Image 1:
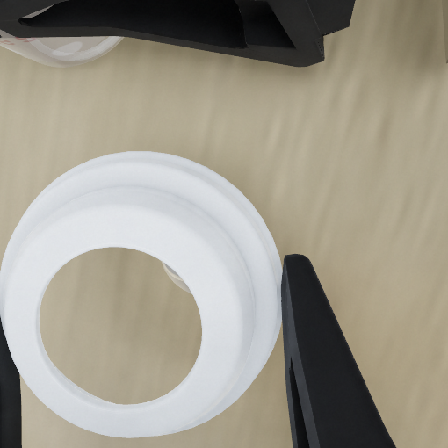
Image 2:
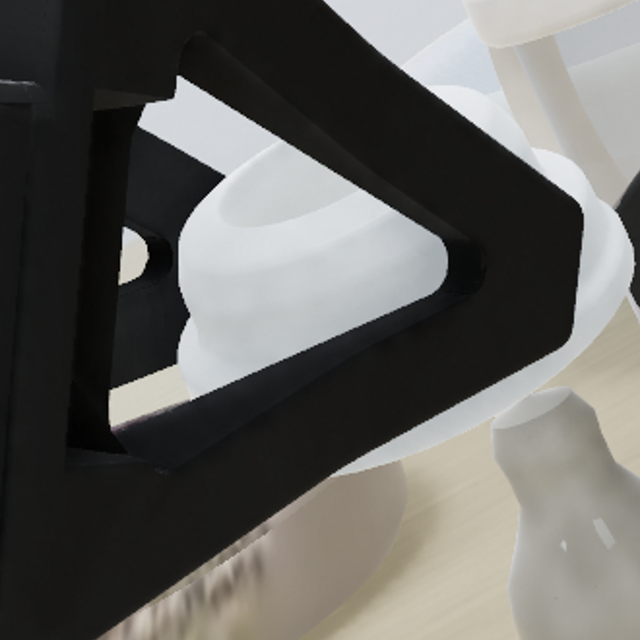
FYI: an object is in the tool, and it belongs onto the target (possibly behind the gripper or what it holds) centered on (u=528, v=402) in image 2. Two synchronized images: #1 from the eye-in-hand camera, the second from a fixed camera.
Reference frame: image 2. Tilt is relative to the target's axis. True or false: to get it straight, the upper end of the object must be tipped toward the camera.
False

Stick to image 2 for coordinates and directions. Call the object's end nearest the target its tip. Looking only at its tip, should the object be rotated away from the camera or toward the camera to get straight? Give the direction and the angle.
Toward the camera, 12.1°

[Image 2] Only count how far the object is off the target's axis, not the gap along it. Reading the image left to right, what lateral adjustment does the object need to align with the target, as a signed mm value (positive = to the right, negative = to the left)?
+8.5 mm

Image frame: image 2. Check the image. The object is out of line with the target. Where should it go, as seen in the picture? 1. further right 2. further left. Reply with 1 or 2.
1

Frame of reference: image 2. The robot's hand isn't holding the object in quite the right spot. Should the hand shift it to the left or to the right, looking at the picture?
It should shift it to the right.

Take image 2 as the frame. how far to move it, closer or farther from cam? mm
closer, 1.3 mm

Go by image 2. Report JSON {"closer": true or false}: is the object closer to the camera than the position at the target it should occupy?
{"closer": false}

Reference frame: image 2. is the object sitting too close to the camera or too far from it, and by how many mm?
too far from the camera, 1.3 mm
